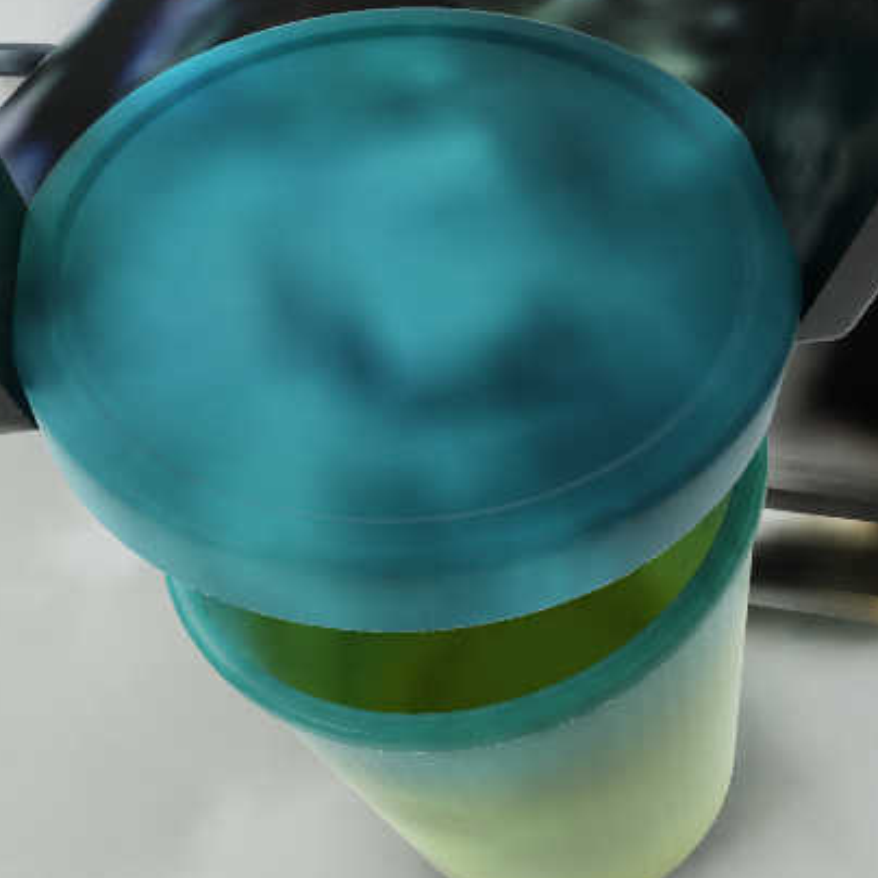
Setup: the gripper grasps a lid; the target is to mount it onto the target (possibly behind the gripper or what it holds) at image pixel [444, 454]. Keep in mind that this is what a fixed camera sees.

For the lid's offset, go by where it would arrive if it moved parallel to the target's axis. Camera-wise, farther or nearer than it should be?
Farther
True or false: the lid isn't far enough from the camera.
False
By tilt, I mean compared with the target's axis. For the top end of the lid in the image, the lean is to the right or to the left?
right
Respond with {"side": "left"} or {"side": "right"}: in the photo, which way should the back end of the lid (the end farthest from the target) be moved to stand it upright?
{"side": "left"}
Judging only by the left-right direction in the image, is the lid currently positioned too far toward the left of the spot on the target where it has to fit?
No
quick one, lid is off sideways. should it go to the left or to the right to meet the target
to the left
